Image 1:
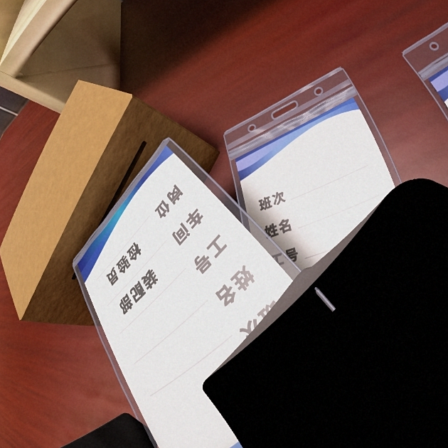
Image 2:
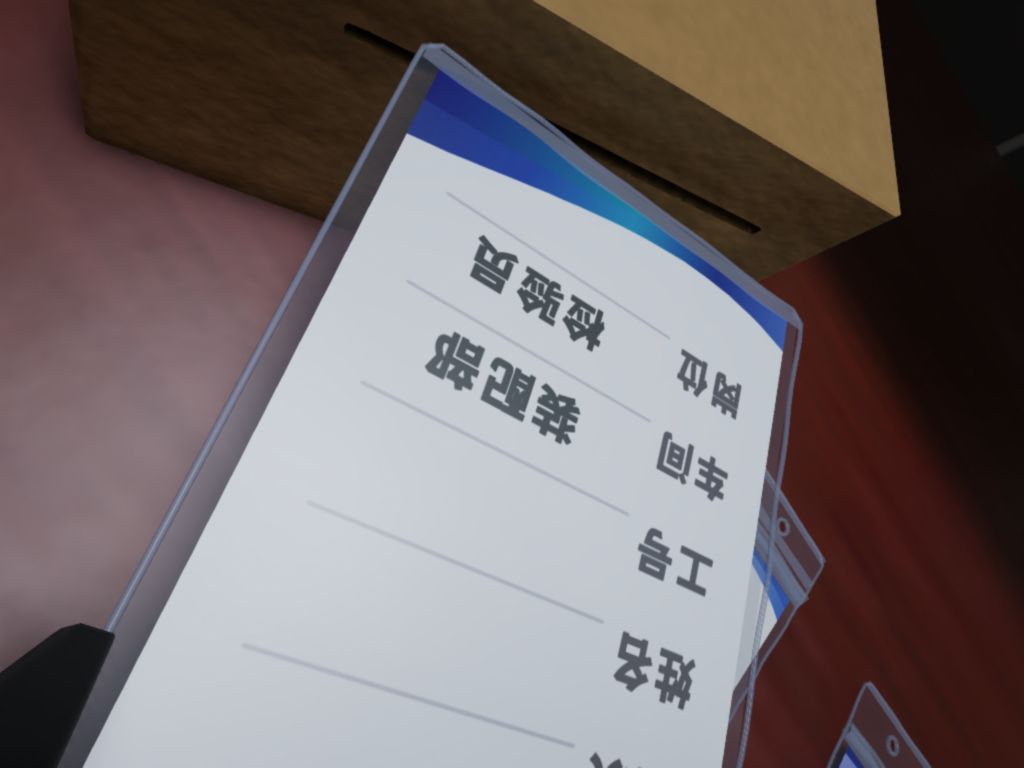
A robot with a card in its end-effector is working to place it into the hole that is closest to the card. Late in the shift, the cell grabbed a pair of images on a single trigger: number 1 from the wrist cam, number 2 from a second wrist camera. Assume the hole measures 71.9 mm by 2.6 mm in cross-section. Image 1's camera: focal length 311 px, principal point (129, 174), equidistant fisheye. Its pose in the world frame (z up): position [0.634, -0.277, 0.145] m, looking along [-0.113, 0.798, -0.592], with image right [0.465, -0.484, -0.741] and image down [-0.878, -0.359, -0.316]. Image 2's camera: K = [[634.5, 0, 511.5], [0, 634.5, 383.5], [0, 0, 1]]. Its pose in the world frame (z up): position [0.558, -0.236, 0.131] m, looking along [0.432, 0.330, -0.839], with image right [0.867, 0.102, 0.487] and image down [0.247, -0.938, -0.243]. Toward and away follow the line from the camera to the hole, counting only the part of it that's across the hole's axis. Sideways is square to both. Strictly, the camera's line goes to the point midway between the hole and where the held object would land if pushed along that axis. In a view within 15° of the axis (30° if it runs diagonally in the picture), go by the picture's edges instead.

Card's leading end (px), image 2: (641, 194)
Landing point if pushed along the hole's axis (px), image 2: (643, 151)
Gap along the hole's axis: 7.5 mm
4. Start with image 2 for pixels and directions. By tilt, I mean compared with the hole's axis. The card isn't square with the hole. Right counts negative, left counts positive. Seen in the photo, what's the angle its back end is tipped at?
11°
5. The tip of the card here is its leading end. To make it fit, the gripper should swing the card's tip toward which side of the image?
Left
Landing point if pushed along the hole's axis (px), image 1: (107, 197)
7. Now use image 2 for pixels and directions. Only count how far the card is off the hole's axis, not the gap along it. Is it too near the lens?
No
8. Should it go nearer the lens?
Yes
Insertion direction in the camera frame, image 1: [-0.48, -0.36, 0.80]
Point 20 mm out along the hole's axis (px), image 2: (576, 265)
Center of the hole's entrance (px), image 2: (585, 146)
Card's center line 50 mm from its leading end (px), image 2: (545, 532)
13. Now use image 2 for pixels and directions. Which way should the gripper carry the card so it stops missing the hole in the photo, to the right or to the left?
It should carry it to the left.
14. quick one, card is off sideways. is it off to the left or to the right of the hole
to the right
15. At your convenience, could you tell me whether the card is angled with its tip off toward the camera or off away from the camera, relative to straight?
Away
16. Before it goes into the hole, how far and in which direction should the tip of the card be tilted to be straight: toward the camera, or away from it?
7° toward the camera
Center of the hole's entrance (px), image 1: (106, 214)
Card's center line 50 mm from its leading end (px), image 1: (173, 305)
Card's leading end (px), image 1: (114, 205)
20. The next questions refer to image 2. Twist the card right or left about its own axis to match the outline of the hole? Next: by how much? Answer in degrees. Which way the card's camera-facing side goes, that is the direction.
Left, 1 deg
